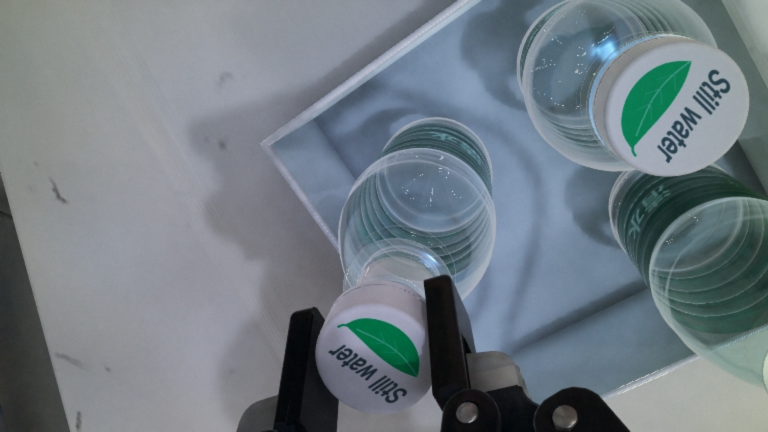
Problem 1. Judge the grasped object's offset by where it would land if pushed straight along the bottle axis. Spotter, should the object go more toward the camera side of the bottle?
Yes
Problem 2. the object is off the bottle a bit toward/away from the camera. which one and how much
away, 4 mm
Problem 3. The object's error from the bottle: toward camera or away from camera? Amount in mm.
Away from camera, 4 mm.
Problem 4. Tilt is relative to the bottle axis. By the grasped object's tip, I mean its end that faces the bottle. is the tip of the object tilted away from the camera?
yes
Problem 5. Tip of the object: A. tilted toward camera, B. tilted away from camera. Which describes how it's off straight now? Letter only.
B
